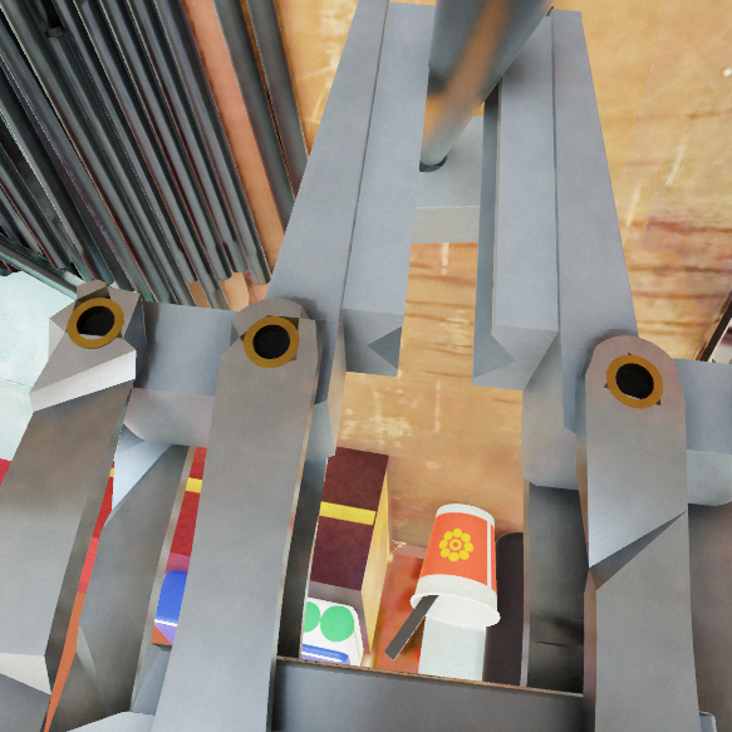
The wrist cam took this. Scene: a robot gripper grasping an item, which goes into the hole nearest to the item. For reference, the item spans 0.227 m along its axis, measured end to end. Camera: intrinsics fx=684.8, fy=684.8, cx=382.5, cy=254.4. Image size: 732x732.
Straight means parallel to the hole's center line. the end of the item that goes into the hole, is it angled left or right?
left
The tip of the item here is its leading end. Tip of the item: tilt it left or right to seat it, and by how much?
Right by 3°
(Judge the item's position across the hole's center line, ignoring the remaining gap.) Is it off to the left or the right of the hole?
right
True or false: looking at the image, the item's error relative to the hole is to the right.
True
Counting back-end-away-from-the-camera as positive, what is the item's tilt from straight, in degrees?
-24 degrees
